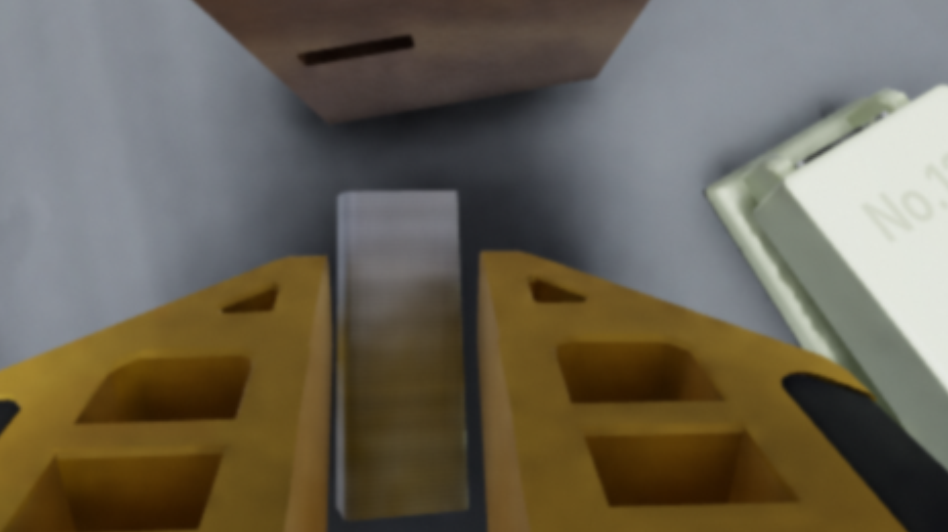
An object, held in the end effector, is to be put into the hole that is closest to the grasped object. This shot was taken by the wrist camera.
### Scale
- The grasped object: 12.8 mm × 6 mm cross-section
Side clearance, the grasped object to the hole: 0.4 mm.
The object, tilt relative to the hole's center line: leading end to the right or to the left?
Right
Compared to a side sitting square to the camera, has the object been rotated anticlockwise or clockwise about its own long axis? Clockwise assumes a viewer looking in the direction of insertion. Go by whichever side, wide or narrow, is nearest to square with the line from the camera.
Clockwise
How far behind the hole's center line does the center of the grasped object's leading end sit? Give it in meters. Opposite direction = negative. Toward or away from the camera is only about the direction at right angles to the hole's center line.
+0.0003
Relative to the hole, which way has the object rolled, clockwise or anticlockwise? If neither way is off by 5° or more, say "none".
Clockwise
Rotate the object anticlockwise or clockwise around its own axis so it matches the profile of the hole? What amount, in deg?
Anticlockwise, 17°
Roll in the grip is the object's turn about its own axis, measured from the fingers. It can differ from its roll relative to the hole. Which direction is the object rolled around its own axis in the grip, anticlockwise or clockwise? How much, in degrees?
Clockwise, 12°
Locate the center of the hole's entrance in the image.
(356, 50)
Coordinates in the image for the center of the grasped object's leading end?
(397, 193)
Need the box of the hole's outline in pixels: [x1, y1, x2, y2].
[295, 34, 414, 66]
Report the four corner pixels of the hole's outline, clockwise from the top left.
(295, 54), (411, 34), (414, 47), (305, 66)
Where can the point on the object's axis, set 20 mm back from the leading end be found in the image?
(400, 385)
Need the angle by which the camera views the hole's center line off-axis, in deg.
76°
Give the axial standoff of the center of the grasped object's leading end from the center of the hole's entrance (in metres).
0.0171 m
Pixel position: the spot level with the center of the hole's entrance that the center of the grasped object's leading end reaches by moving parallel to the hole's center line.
(375, 48)
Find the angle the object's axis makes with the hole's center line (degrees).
8°
